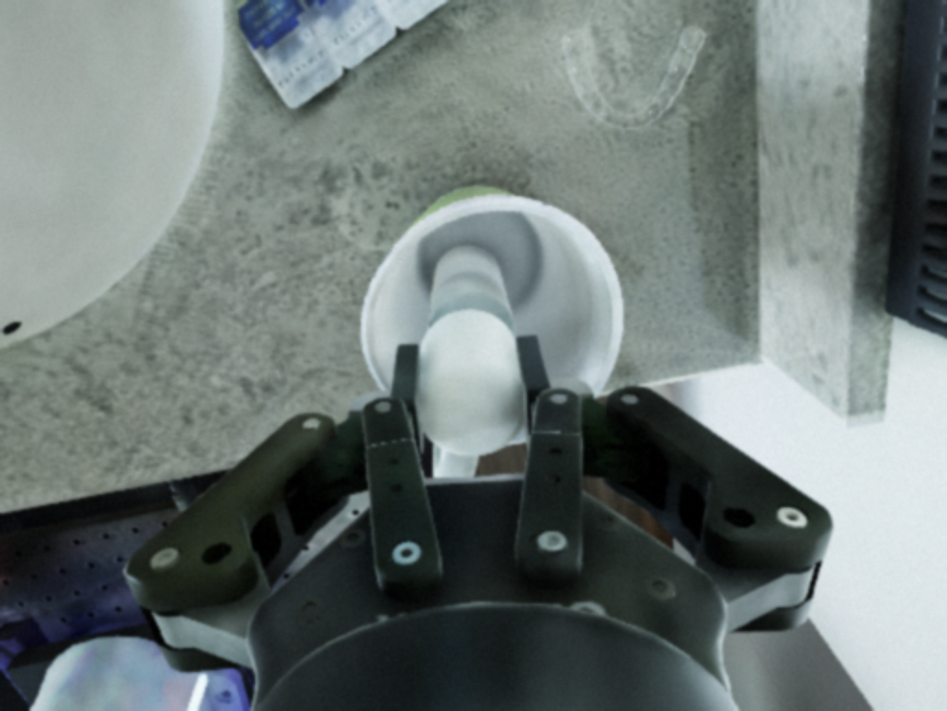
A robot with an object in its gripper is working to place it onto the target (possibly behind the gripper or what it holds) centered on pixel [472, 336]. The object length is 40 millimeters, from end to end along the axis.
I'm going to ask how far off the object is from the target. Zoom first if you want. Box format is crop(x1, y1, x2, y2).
crop(370, 240, 560, 430)
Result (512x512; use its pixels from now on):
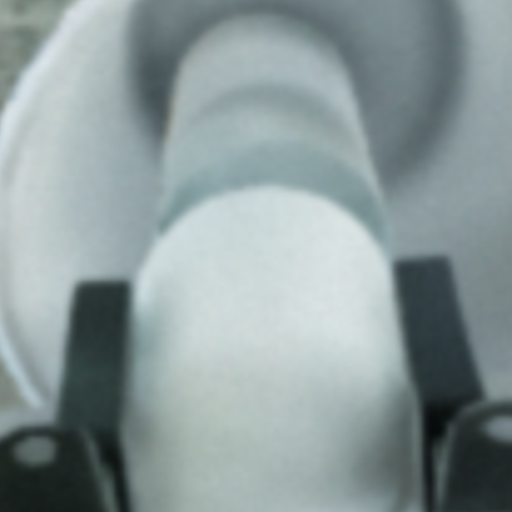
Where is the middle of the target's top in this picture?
(275, 259)
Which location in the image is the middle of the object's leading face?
(264, 306)
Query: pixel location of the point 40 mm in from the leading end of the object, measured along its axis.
(276, 466)
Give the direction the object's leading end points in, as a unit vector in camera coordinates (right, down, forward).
[-0.04, -0.45, 0.89]
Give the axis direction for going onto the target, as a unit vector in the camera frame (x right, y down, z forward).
[-0.04, -0.39, 0.92]
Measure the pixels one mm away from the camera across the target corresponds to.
6.5
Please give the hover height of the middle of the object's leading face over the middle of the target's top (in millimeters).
17.8 mm
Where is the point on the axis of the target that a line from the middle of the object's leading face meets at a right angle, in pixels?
(280, 308)
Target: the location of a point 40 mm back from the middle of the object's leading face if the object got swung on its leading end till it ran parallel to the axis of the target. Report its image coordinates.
(274, 448)
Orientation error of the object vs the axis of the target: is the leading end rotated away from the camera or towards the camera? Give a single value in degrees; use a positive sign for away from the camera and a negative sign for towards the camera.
-3
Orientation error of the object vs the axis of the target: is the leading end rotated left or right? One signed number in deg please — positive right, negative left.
0
